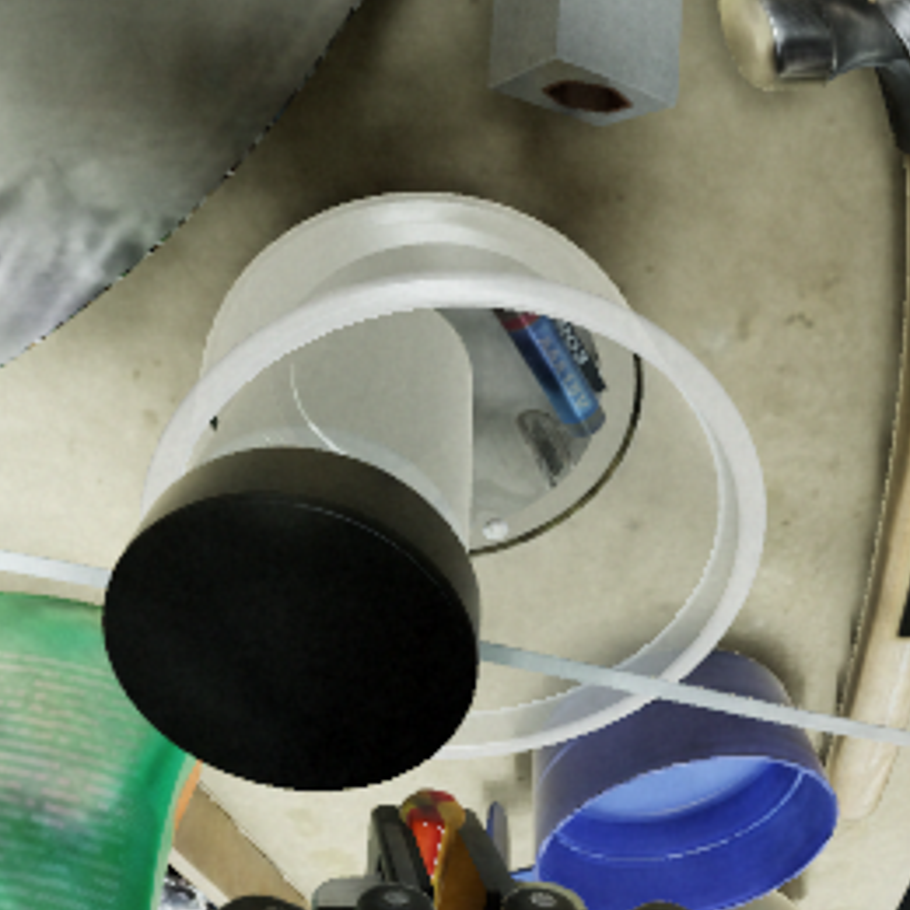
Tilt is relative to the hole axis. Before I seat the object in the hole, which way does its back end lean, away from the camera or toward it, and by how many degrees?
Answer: Away from the camera, by 8.5 degrees.
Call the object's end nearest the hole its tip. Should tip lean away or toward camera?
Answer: away
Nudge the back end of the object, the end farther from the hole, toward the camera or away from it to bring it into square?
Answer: Toward the camera
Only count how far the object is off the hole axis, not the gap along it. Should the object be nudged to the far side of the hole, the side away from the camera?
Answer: Yes
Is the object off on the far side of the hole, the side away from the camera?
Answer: No
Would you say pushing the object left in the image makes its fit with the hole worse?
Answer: Yes
